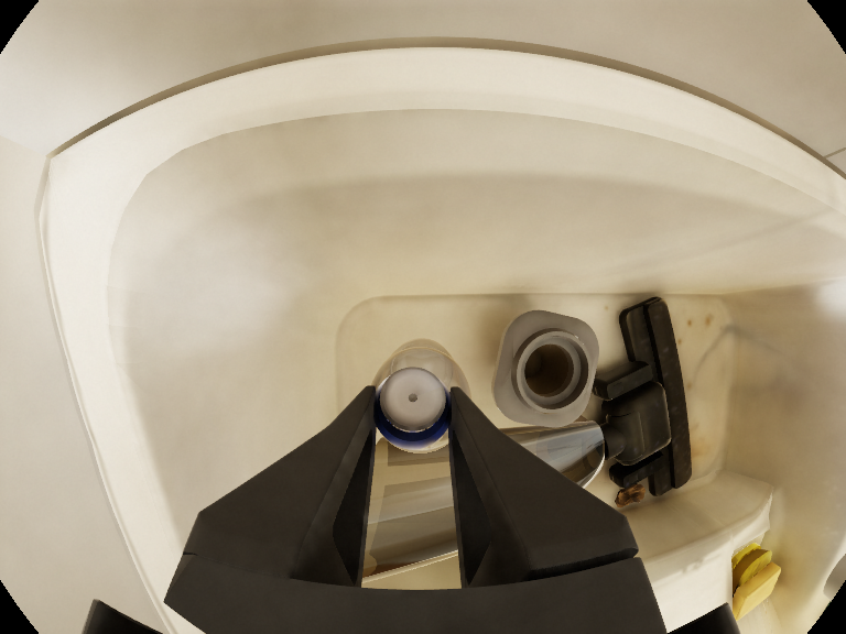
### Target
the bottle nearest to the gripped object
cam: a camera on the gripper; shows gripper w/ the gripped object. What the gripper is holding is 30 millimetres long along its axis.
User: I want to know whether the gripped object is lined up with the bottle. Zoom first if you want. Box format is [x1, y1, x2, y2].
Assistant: [300, 300, 480, 480]
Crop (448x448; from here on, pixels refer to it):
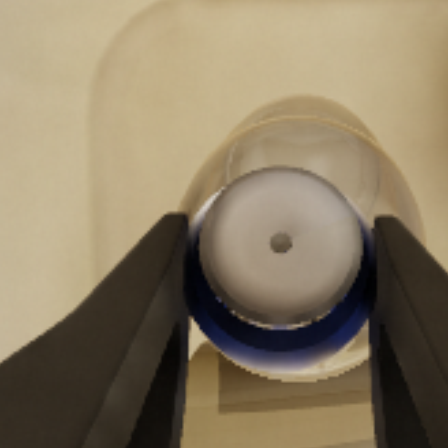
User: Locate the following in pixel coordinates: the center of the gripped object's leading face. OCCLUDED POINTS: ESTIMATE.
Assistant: (280, 282)
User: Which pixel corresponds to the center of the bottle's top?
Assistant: (295, 322)
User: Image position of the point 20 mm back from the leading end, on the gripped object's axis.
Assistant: (280, 258)
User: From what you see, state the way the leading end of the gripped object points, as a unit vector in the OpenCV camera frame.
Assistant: [-0.03, 0.42, 0.91]
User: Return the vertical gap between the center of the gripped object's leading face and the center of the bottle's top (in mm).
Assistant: 15.8
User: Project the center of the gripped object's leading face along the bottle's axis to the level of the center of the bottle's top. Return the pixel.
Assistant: (283, 257)
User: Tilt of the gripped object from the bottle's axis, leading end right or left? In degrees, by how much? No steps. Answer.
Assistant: 0°
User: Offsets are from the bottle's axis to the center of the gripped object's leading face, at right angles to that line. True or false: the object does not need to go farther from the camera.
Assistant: False
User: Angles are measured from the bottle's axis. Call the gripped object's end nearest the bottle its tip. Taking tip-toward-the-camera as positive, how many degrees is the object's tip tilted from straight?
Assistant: -23 degrees
